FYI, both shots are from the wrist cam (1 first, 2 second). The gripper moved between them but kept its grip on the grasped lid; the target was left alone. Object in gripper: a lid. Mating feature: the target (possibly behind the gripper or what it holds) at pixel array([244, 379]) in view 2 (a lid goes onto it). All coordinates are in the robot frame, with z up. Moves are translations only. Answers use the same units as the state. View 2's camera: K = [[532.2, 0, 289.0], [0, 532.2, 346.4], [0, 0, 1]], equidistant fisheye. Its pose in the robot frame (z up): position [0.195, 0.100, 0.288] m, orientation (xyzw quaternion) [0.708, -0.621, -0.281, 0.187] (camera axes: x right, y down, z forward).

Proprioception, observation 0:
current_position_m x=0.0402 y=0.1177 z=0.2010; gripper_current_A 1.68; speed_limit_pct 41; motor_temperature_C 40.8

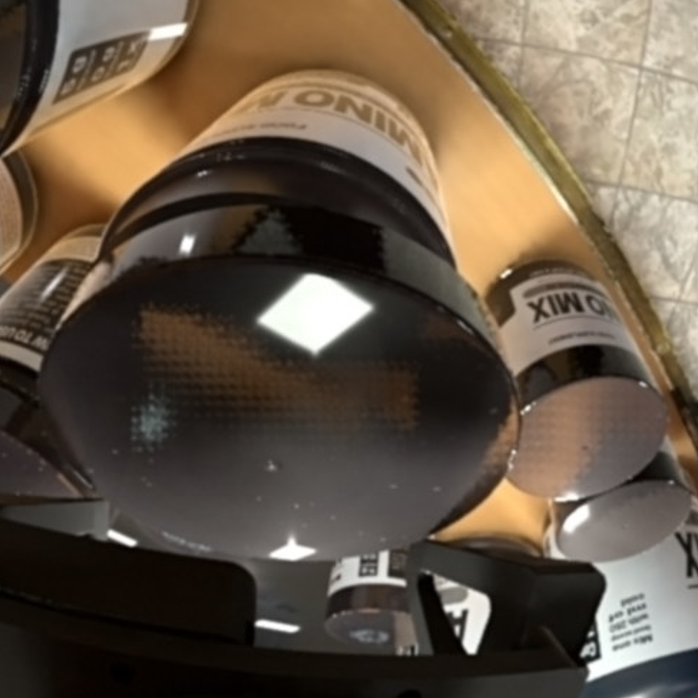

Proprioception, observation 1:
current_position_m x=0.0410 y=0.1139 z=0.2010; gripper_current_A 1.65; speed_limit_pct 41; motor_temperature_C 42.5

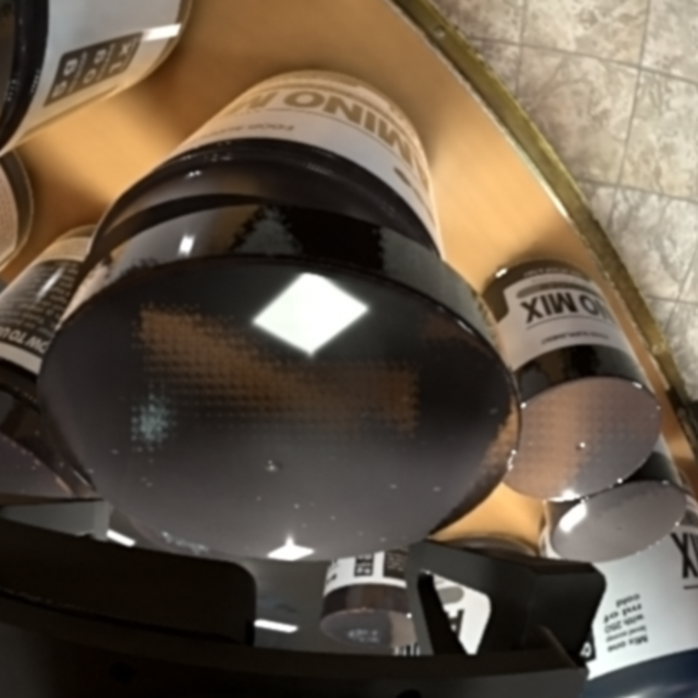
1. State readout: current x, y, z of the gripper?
x=0.0410 y=0.1139 z=0.2010

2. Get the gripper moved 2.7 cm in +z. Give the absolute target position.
x=0.0410 y=0.1139 z=0.2280

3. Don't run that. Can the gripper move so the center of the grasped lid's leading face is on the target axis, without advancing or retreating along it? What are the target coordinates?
x=0.0394 y=0.1262 z=0.2010

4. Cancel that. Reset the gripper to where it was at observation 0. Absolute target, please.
x=0.0402 y=0.1177 z=0.2010
